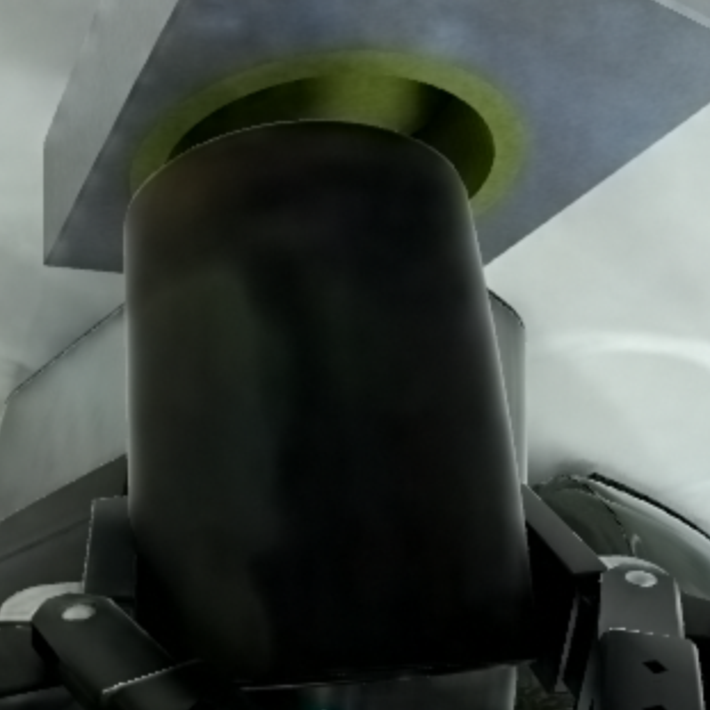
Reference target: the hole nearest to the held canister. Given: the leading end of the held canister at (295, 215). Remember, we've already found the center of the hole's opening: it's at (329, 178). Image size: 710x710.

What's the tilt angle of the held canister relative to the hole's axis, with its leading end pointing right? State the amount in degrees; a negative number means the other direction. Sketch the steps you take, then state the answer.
Leading end at (295, 215)
50 mm back along its center line: (322, 478)
If it were straight, that would be at (325, 479)
The difference has a component of 2.2 px left
At about 6.0 px/mm, that's 2.2 / 6.0 = 0.4 mm
Its rear end leans asin(0.4 / 50) = 0° that way
Answer: 0

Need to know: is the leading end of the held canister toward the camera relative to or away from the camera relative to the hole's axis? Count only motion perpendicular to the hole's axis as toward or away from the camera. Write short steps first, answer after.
Leading end at (295, 215), hole at (329, 178)
Gap along the axis ≈ 9.4 mm
Pushed straight in, it lands at (289, 172)
Its miss has a component of 10.8 px toward the camera
Scale that way ≈ 2.73 px/mm
Offset = 10.8 / 2.73 = 4.0 mm
Answer: Toward
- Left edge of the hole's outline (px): (163, 201)
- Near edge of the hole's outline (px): (317, 75)
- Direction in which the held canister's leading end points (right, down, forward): [-0.04, -0.96, 0.29]
